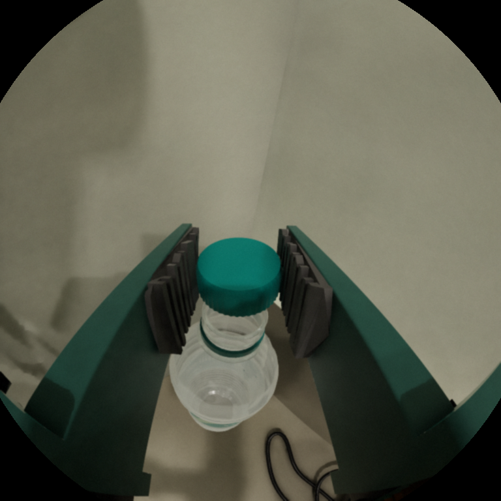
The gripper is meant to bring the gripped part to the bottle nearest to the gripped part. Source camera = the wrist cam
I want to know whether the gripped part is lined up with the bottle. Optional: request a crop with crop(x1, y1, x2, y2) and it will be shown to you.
crop(160, 210, 310, 360)
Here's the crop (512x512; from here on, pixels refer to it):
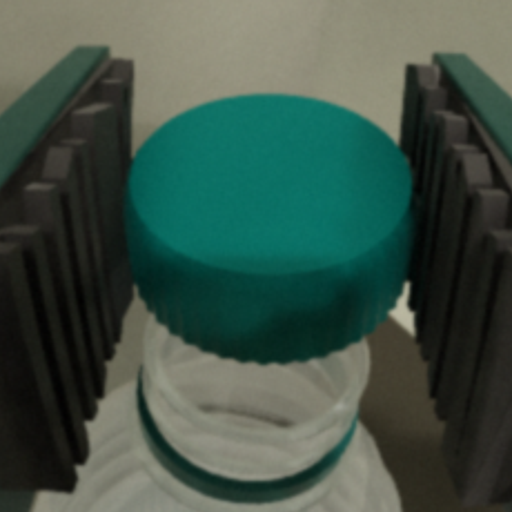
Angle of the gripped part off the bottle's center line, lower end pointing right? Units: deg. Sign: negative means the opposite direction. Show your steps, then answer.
Lower end at (270, 251)
10 mm back along its center line: (270, 184)
If it were straight, that would be at (282, 184)
The difference has a component of 11.5 px left
At about 9.5 px/mm, that's 11.5 / 9.5 = 1.2 mm
Its upper end leans asin(1.2 / 10) = 7° that way, so its lower end points right
Answer: 7
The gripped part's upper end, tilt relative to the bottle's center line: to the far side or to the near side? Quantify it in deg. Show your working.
If it were straight, the gripped part would be seen about 45° from end-on
It's seen about 44° from end-on
Its upper end leans 45 - 44 = 1° to the near side, so its lower end points to the far side
Answer: 1° to the near side
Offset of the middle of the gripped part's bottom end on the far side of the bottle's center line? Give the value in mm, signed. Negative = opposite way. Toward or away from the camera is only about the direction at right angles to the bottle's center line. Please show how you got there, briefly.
Lower end at (270, 251), bottle at (258, 340)
Gap along the axis ≈ 11.1 mm
Pushed straight on, it lands at (258, 312)
Its miss has a component of 28.2 px to the far side
Scale that way ≈ 6.23 px/mm
Offset = 28.2 / 6.23 = 4.5 mm
Answer: 4.5
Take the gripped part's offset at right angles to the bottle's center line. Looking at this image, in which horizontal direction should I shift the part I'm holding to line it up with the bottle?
To the right.
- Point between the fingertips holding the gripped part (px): (269, 147)
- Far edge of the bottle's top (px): (273, 260)
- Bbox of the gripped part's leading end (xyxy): [131, 164, 408, 365]
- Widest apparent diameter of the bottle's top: 230 px
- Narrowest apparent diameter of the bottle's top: 180 px
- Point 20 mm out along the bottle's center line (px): (282, 222)
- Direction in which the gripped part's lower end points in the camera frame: [-0.04, 0.81, 0.59]
